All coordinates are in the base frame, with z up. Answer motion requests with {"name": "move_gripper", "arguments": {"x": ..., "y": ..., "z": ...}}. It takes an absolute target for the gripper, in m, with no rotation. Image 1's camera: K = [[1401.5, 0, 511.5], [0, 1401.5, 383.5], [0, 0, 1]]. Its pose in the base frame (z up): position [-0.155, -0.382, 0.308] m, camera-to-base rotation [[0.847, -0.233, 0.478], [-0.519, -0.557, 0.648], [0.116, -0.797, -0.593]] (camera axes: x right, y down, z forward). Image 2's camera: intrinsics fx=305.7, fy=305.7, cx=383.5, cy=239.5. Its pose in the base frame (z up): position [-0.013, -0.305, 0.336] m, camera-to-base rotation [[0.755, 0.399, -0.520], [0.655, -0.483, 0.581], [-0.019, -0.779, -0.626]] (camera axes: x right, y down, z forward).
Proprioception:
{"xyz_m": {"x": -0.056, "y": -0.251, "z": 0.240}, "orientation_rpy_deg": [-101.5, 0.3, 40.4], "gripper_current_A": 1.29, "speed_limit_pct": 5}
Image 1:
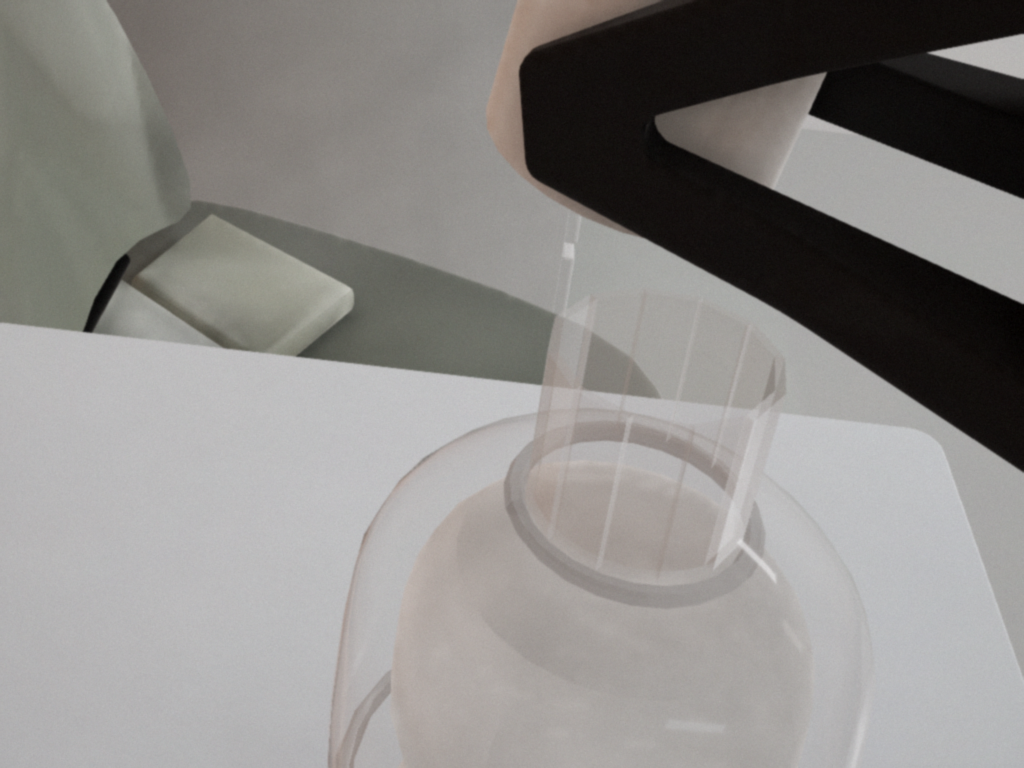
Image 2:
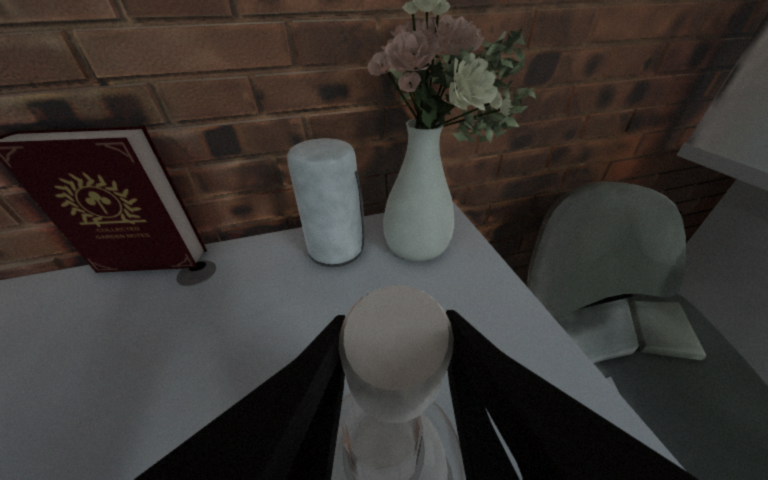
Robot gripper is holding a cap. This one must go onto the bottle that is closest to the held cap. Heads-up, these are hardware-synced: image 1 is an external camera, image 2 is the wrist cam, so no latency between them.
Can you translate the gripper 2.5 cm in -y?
{"name": "move_gripper", "arguments": {"x": -0.056, "y": -0.276, "z": 0.240}}

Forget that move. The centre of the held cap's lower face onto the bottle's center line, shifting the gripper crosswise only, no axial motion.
{"name": "move_gripper", "arguments": {"x": -0.053, "y": -0.263, "z": 0.240}}

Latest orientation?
[-101.5, 0.3, 40.4]
